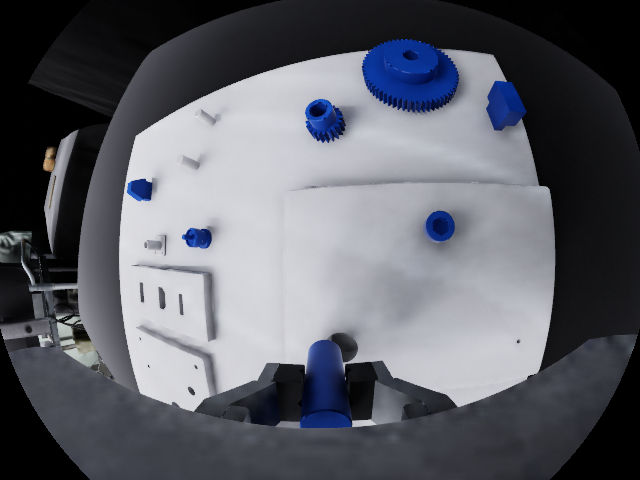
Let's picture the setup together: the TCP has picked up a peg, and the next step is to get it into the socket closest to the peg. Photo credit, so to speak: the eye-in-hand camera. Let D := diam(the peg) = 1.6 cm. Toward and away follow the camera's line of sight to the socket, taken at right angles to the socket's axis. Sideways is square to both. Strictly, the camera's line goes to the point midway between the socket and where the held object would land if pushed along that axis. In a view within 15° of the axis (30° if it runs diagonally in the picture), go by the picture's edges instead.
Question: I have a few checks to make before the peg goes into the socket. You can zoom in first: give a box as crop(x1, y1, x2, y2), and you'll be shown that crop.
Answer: crop(220, 290, 410, 480)
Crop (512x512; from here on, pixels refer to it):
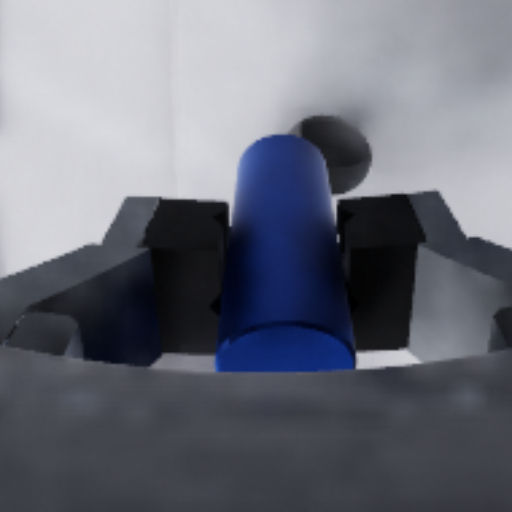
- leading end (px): (281, 171)
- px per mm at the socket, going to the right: 5.3
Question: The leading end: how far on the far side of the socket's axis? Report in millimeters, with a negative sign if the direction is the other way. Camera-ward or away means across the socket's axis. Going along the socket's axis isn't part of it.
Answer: 3.9
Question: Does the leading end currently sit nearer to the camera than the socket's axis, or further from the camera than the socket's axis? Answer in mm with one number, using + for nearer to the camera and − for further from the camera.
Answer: -3.9
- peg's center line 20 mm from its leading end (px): (283, 233)
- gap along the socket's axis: 6.5 mm
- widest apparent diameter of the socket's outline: 89 px
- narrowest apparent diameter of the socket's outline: 79 px
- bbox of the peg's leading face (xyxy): [237, 132, 326, 206]
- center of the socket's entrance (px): (326, 156)
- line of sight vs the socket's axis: 26°
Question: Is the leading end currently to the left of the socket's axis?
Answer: yes
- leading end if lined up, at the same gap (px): (319, 170)
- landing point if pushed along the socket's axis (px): (291, 157)
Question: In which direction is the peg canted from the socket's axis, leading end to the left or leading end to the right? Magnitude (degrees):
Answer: 17° left
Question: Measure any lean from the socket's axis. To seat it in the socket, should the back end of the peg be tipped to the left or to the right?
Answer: left
